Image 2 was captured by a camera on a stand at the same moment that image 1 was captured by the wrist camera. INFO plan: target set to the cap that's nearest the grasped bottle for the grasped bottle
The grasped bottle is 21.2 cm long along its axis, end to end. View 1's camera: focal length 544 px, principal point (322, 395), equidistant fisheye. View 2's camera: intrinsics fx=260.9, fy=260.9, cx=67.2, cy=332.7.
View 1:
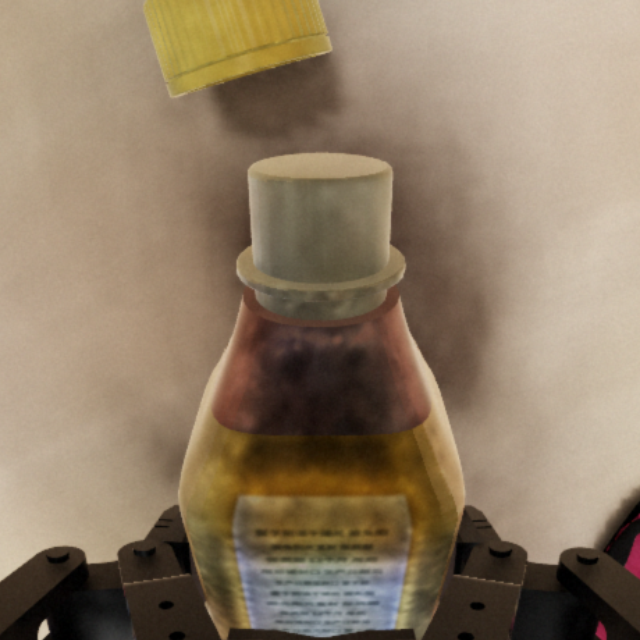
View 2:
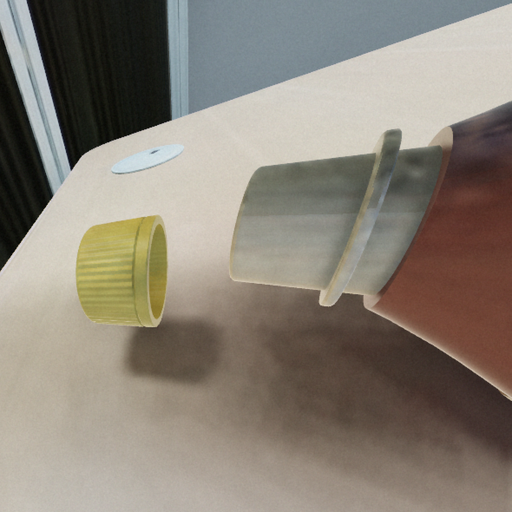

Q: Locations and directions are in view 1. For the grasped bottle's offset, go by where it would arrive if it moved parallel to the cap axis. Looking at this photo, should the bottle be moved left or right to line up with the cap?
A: It should be moved left.
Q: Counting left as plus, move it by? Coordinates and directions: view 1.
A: 7.3 mm
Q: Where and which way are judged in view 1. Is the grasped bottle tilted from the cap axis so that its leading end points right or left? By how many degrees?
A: Right, 14°
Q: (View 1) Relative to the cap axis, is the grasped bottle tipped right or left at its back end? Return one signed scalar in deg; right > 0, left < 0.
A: -14
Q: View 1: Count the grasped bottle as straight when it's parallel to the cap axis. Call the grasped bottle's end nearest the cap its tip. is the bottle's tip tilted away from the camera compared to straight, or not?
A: no
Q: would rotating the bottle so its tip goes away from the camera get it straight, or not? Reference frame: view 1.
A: yes
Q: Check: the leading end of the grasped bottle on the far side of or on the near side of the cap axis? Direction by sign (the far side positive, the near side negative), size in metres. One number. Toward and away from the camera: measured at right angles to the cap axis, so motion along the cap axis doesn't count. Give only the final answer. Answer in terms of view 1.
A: -0.0075
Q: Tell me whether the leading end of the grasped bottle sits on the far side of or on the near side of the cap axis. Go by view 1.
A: Near side
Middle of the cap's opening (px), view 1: (251, 72)
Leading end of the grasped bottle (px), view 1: (320, 164)
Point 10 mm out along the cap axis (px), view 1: (266, 122)
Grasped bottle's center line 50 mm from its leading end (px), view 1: (321, 395)
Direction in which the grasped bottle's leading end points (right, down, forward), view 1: [0.00, -0.81, -0.58]
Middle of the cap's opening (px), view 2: (159, 273)
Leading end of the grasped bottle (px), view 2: (244, 227)
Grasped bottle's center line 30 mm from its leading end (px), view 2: (443, 227)
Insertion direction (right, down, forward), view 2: [-0.87, -0.06, 0.49]
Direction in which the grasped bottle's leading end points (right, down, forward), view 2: [-0.75, -0.25, 0.61]
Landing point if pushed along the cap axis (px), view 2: (162, 236)
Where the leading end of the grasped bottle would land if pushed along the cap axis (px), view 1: (291, 60)
